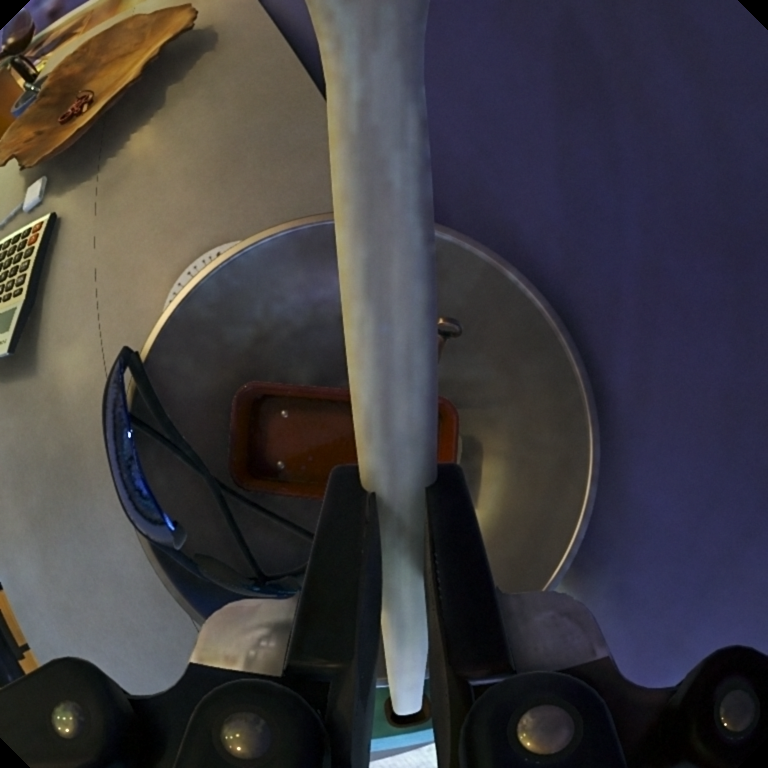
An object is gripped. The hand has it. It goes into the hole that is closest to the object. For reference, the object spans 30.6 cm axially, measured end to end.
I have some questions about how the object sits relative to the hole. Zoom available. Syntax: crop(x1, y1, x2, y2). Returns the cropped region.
crop(360, 660, 460, 760)
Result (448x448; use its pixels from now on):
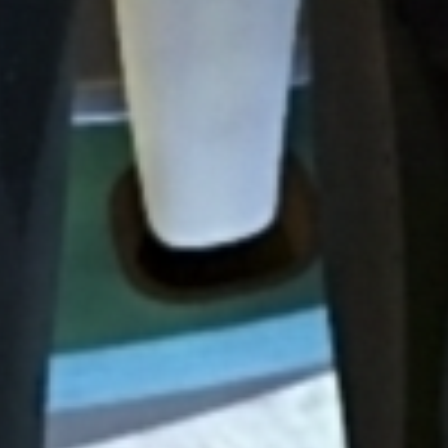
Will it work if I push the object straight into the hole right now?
Yes. It's lined up and straight, so slide it straight in.
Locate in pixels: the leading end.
(210, 203)
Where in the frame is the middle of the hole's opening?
(215, 220)
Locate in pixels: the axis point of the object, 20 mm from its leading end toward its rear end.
(206, 136)
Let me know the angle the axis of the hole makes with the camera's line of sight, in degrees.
15.8
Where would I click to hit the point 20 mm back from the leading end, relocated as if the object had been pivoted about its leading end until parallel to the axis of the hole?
(208, 140)
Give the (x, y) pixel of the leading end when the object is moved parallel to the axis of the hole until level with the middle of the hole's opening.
(210, 234)
